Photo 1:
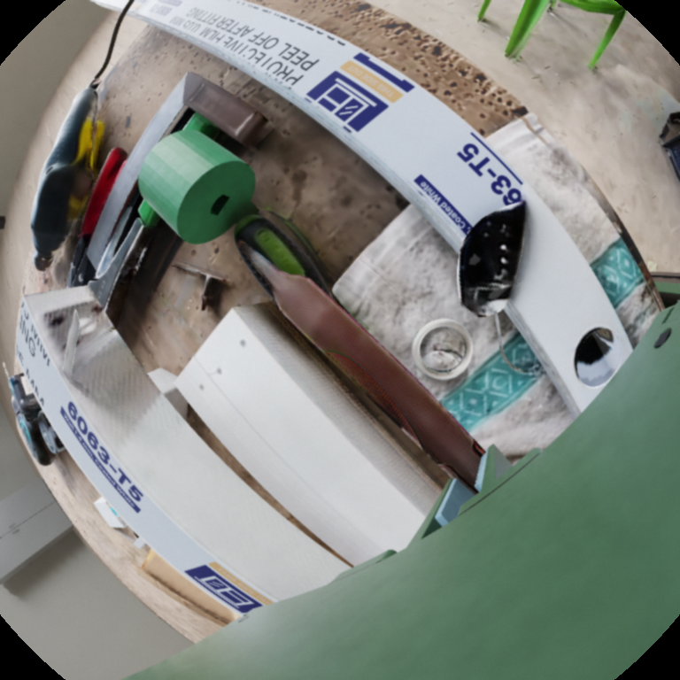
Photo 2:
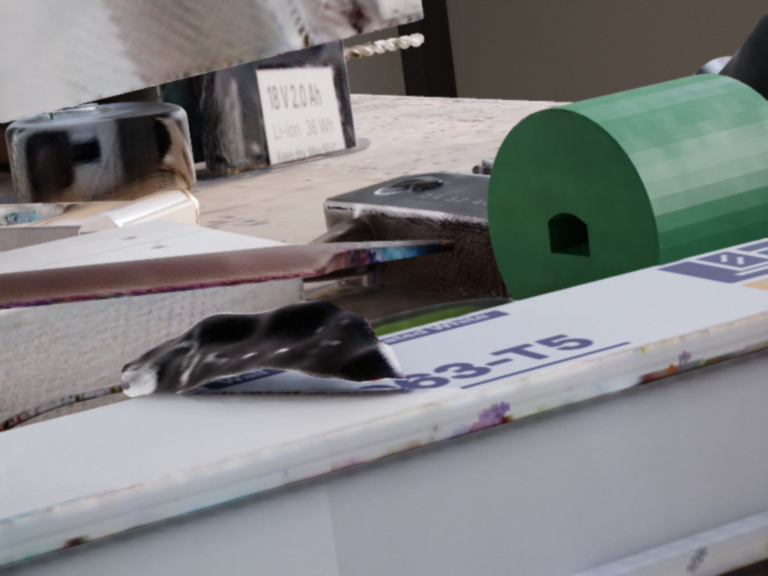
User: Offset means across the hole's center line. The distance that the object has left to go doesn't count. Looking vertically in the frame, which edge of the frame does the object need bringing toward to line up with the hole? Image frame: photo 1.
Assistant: The top edge

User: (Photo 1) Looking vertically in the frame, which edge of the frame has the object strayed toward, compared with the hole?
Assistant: The bottom edge

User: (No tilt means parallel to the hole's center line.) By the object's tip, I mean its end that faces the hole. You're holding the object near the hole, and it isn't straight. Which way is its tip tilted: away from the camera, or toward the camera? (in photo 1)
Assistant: away

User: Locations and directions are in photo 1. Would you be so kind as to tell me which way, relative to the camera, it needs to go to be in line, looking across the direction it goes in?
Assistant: Away from the camera
